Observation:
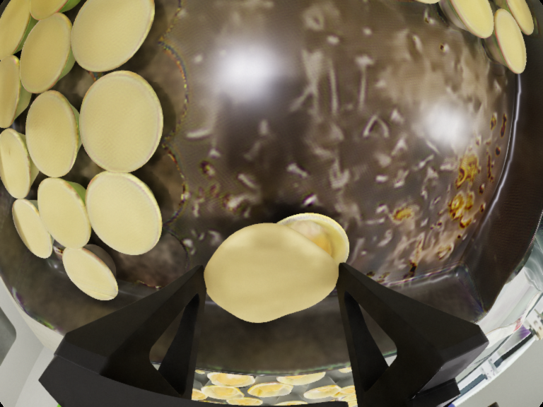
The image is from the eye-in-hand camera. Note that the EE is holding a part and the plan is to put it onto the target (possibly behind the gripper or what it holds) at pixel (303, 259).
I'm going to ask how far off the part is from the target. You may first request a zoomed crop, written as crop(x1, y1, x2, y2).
crop(130, 100, 410, 380)
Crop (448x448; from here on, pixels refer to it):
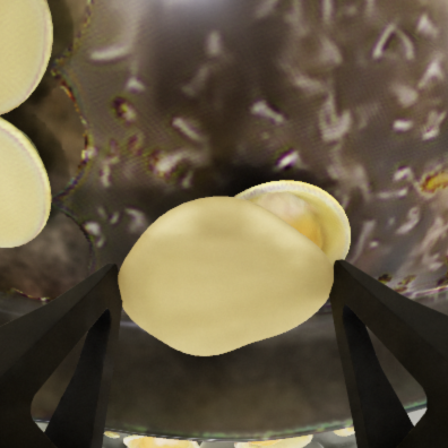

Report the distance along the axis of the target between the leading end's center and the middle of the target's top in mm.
10.4 mm

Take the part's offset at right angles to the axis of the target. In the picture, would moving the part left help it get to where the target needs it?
No

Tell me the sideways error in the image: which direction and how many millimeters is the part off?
Left, 17.7 mm

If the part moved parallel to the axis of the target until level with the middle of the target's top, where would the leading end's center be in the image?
x=224, y=258

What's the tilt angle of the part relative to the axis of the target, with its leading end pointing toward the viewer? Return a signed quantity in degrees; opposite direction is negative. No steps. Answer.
10

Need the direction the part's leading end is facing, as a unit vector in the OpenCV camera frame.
[-0.01, -0.58, 0.82]

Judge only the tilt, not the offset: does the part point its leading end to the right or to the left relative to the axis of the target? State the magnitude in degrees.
Right, 5°

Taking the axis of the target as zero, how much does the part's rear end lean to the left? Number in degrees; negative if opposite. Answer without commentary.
5

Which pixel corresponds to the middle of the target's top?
x=277, y=254

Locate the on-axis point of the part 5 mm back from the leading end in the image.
x=227, y=291

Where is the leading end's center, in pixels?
x=226, y=278
